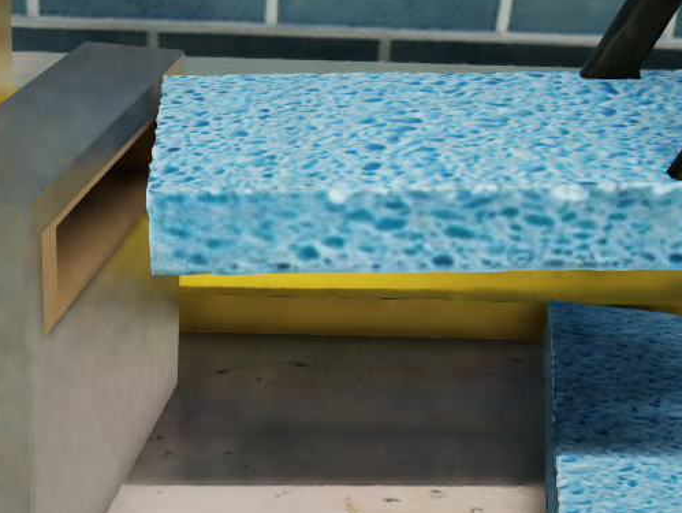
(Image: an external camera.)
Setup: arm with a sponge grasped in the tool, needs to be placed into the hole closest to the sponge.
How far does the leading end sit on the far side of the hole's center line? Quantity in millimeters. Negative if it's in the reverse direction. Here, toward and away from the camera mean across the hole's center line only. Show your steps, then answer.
Leading end at [154, 162], hole at [118, 197]
Gap along the axis ≈ 8.6 mm
Pushed straight in, it lands at [112, 158]
Its miss has a component of 10.8 px towards the camera
Scale that way ≈ 1.36 px/mm
Offset = 10.8 / 1.36 = 7.9 mm
Answer: -7.9
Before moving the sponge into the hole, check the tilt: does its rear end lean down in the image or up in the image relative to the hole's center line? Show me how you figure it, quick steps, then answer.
Leading end at [154, 162]
50 mm back along its center line: [405, 160]
If it were straight, that would be at [406, 190]
The difference has a component of 31.0 px up in the image
At about 5.16 px/mm, that's 31.0 / 5.16 = 6.0 mm
Its rear end leans asin(6.0 / 50) = 7° that way, so its leading end points down in the image
Answer: up
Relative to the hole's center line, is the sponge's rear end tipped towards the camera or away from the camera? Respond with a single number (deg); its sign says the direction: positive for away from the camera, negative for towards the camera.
12
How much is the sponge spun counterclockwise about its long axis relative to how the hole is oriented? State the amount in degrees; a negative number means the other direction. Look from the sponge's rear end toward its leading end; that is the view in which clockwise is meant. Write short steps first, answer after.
Across its leading end, its midline runs from [152, 123] to [155, 201]
Matched to the hole, that would run from [152, 123] to [155, 201]
So it's rolled about 0°
Answer: 0
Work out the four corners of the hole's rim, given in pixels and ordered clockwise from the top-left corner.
[167, 106], [166, 176], [57, 312], [55, 225]
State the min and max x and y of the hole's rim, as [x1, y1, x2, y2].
[55, 106, 167, 312]
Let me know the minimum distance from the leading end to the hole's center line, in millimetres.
11.1 mm
